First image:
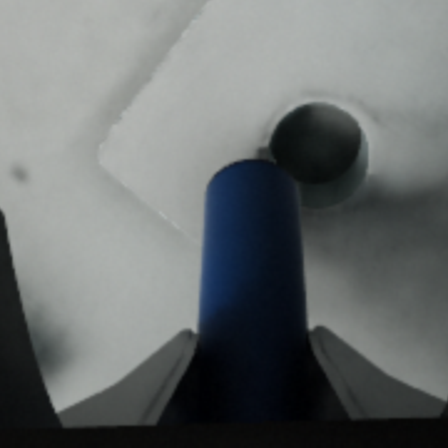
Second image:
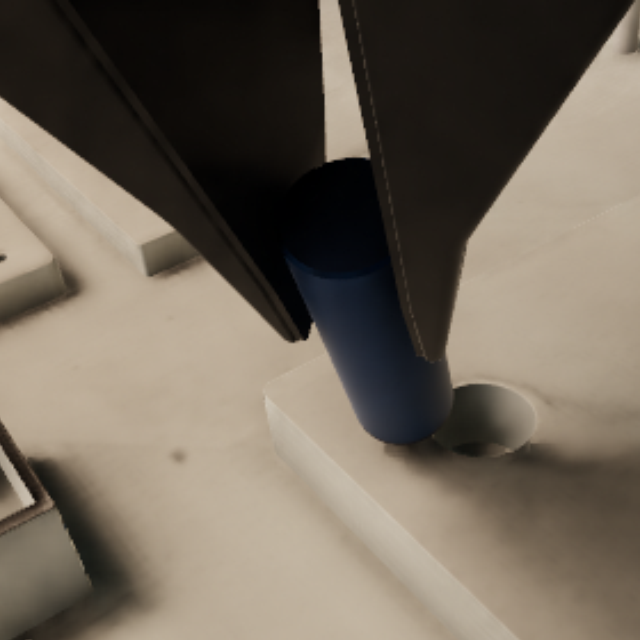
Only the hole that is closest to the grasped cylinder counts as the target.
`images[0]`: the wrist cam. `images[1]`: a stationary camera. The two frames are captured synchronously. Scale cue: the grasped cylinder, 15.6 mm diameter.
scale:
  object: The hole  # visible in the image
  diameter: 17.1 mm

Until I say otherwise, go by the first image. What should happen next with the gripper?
Swing the grasped cylinder's back end 25° up in the image, pivoting on its leading end. Move the grasped cylinder 11.3 mm right and 4.8 mm up in the image. Then guide it straight in.
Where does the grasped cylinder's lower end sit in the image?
(252, 196)
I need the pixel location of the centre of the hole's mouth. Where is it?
(318, 154)
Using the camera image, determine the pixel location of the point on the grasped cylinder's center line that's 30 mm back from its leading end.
(253, 352)
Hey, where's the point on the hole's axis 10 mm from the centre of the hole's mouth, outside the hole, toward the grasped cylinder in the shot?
(321, 171)
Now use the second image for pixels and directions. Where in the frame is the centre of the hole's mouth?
(481, 418)
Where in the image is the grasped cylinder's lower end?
(403, 399)
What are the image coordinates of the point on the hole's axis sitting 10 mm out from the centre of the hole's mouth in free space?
(481, 370)
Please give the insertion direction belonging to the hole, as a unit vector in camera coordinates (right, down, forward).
[0.08, 0.74, 0.67]
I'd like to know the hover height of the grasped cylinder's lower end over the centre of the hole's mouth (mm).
6.3 mm
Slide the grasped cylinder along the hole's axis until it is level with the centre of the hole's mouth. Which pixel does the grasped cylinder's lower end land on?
(405, 428)
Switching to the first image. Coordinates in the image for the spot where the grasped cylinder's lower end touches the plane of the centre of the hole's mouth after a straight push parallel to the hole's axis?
(252, 184)
